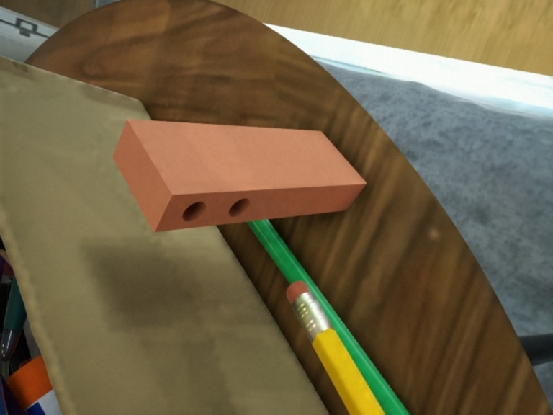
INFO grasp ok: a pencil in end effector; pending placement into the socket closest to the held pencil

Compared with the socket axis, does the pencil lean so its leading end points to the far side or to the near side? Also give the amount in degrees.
Far side, 15 degrees
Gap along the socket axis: 32.9 mm
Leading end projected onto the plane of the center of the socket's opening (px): (240, 207)
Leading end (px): (294, 287)
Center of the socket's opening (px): (239, 207)
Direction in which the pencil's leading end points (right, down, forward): [-0.39, -0.61, 0.68]
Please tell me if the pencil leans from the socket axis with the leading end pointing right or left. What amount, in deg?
Right, 4 degrees
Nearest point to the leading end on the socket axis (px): (293, 288)
